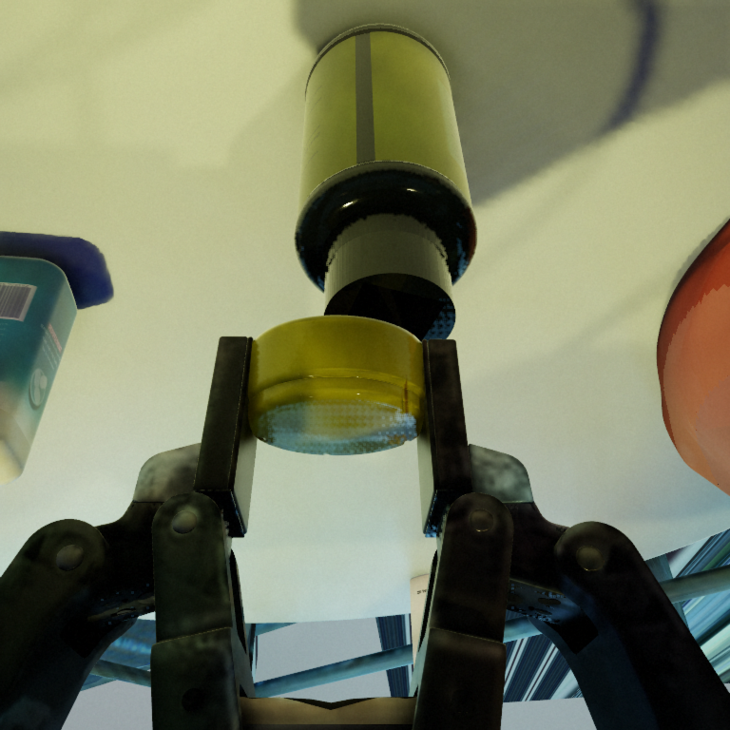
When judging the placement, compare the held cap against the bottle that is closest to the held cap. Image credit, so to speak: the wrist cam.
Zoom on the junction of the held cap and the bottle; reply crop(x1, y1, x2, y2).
crop(160, 100, 540, 480)
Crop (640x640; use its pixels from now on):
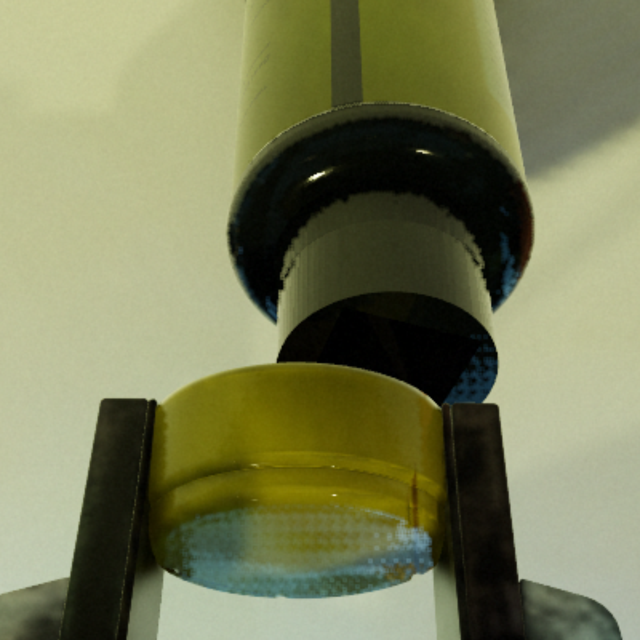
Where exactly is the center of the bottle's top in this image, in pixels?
[386, 372]
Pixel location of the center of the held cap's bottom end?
[298, 435]
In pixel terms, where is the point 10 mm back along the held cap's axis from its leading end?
[298, 504]
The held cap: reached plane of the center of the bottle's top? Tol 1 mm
No
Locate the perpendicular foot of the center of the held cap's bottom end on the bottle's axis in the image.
[390, 454]
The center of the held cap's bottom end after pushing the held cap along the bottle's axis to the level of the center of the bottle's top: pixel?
[300, 351]
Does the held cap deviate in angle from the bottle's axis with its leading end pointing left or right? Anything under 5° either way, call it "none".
none
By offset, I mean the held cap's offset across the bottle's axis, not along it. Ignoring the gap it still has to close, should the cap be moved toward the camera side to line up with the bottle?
No
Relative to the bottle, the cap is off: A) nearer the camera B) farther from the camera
A
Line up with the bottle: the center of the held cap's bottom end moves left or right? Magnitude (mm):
12 mm right
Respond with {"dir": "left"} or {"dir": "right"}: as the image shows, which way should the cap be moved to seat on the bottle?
{"dir": "right"}
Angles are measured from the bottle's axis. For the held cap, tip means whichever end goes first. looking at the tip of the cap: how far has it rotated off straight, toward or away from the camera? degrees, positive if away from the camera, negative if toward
-13.5°
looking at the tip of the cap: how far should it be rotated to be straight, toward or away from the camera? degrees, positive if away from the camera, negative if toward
+13.5°
